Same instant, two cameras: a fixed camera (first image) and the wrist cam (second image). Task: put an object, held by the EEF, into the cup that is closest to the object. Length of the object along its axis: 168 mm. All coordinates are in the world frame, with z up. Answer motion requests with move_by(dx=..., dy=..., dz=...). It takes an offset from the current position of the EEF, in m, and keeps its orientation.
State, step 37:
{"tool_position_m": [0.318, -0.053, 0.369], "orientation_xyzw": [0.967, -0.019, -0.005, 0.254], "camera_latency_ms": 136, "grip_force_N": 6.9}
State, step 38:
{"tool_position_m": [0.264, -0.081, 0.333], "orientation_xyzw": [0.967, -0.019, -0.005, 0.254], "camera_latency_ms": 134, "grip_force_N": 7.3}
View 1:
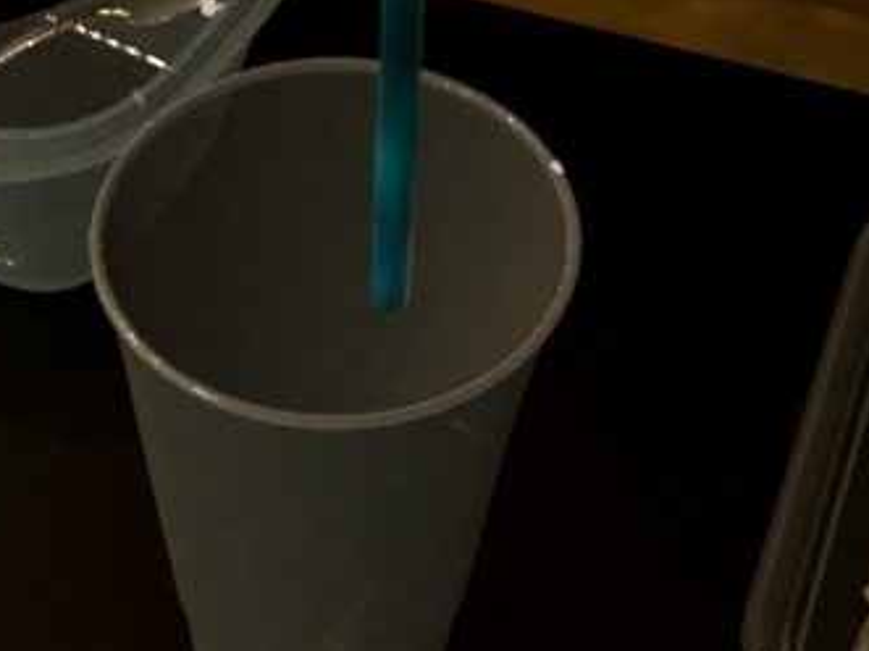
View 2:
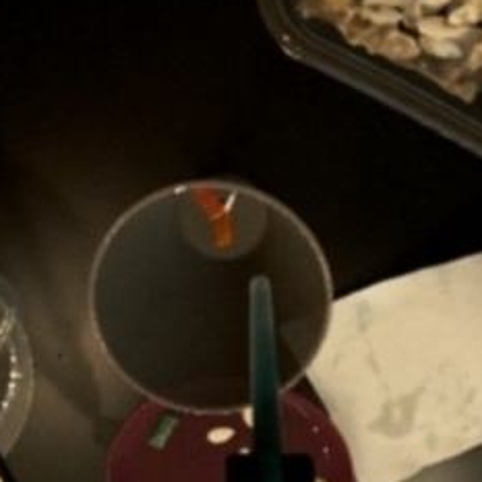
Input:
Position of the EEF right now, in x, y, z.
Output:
[0.264, -0.081, 0.333]

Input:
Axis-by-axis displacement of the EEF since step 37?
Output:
[-0.054, -0.028, -0.036]
